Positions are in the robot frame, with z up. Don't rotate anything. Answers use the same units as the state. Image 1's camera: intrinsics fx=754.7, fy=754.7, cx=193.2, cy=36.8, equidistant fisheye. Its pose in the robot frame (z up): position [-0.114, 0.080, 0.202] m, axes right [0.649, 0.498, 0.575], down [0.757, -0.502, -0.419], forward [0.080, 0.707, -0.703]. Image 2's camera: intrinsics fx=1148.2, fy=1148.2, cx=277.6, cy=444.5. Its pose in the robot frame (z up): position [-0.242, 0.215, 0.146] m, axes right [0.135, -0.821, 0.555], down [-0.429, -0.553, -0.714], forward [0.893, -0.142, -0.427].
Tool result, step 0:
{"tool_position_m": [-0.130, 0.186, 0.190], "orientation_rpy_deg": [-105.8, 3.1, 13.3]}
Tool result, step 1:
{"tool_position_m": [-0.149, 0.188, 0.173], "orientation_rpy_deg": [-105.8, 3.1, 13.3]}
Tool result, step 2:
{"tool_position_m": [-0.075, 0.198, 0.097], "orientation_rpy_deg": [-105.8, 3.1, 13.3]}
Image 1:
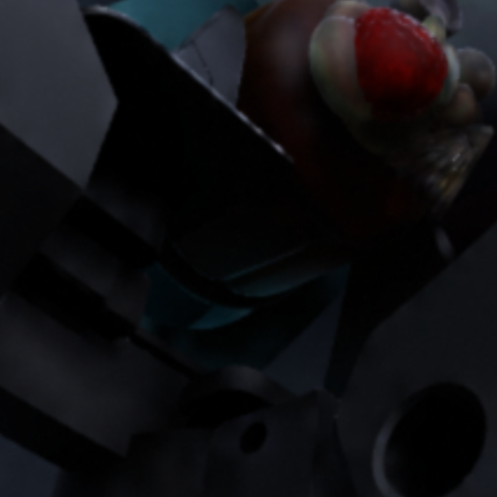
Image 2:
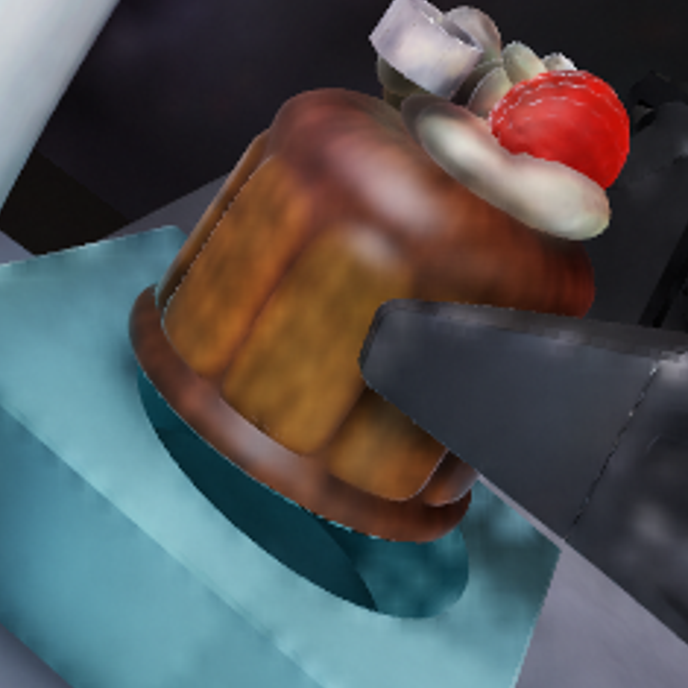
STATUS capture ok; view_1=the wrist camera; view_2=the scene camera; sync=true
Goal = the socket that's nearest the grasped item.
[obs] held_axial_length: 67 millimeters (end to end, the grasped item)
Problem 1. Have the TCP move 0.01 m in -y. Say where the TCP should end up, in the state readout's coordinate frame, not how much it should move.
[-0.075, 0.188, 0.097]

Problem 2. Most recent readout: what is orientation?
[-105.8, 3.1, 13.3]

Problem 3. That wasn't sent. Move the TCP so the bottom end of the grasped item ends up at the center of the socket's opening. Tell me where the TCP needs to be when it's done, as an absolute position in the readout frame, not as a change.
[-0.078, 0.192, 0.093]
